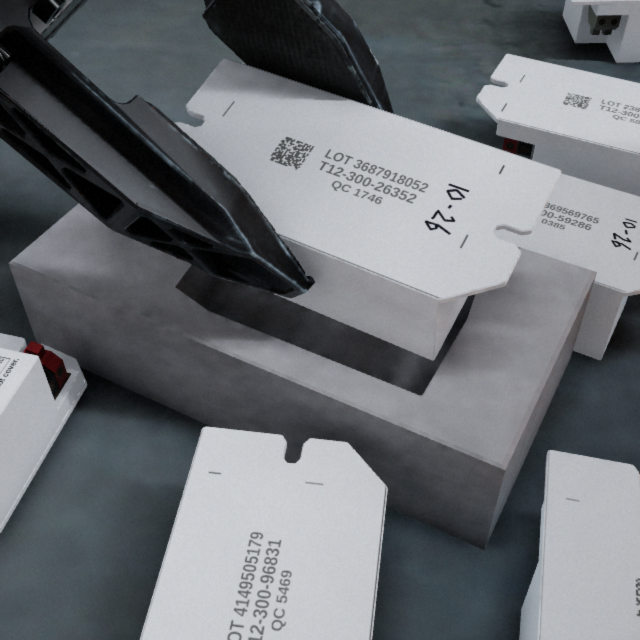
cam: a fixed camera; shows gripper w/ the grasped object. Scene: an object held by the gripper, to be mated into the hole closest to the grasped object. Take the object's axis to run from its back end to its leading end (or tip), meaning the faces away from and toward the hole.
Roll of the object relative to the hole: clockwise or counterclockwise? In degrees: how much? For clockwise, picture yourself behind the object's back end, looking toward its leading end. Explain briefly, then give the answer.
Across its leading end, its midline runs from (234, 200) to (470, 292)
Matched to the hole, that would run from (233, 201) to (470, 292)
So it's rolled about 0°
=> 0°
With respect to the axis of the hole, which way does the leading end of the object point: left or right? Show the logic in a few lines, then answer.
Leading end at (346, 244)
20 mm back along its center line: (342, 190)
If it were straight, that would be at (348, 175)
The difference has a component of 5.9 px left
At about 4.57 px/mm, that's 5.9 / 4.57 = 1.3 mm
Its back end leans asin(1.3 / 20) = 4° that way, so its leading end points right
=> Right
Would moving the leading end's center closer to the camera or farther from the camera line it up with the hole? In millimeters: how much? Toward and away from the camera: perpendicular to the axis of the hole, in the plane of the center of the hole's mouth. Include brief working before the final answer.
Leading end at (346, 244), hole at (328, 280)
Gap along the axis ≈ 6.3 mm
Pushed straight in, it lands at (346, 264)
Its miss has a component of 16.5 px farther from the camera
Scale that way ≈ 2.83 px/mm
Offset = 16.5 / 2.83 = 5.8 mm
=> 5.8 mm closer
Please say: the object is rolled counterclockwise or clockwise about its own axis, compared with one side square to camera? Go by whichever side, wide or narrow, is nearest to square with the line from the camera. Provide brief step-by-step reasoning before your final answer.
Across its leading end, its midline runs from (234, 200) to (470, 292)
Square to the camera, that would run from (215, 255) to (479, 233)
So it's rolled about 31° clockwise
=> Clockwise
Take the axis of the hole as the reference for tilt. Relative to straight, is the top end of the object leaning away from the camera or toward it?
It leans 13 degrees toward the camera.
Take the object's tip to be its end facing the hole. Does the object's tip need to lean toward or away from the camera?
It needs to lean toward the camera.
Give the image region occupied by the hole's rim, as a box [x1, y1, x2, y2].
[158, 189, 495, 396]
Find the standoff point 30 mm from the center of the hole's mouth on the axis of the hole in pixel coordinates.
(329, 177)
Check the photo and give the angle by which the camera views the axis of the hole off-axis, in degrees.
47
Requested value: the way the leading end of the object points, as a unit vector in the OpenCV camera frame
[0.07, 0.51, 0.86]
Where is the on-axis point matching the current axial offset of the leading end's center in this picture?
(328, 260)
